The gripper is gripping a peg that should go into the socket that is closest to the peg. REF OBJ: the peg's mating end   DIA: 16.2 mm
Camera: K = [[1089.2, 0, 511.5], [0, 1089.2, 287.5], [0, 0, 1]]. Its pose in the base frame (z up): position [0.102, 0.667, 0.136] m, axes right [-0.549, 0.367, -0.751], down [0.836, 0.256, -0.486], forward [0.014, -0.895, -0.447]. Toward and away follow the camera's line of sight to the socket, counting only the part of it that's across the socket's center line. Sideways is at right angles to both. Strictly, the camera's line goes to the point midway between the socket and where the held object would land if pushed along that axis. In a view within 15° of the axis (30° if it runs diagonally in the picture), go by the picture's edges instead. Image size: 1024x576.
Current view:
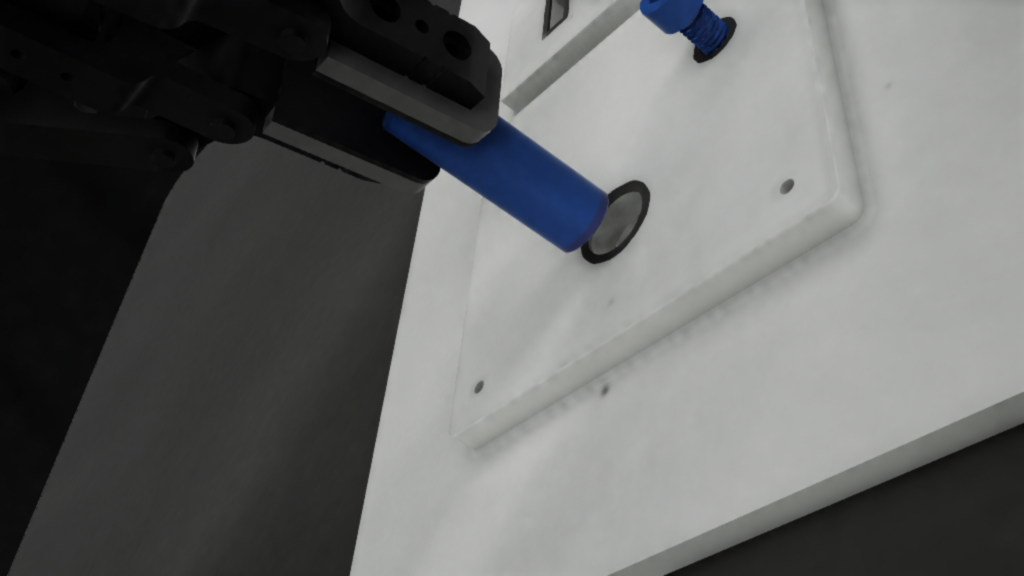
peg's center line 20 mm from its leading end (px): (515, 173)
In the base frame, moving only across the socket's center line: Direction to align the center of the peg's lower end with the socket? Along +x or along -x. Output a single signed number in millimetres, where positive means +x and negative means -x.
-4.1
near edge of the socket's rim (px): (630, 232)
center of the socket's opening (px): (614, 221)
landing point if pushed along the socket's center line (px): (606, 237)
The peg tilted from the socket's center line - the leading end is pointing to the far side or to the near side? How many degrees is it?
7° to the near side
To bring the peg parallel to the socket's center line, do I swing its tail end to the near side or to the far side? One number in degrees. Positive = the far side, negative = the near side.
-7
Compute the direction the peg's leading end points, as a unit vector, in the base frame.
[0.01, 0.12, -0.99]
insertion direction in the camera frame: [0.75, 0.49, 0.45]
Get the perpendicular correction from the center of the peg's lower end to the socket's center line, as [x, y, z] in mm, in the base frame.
[-4.1, -0.9, 0.0]
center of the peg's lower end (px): (586, 223)
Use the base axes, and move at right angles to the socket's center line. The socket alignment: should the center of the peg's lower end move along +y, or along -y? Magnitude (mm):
0.9 mm -y
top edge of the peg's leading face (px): (607, 193)
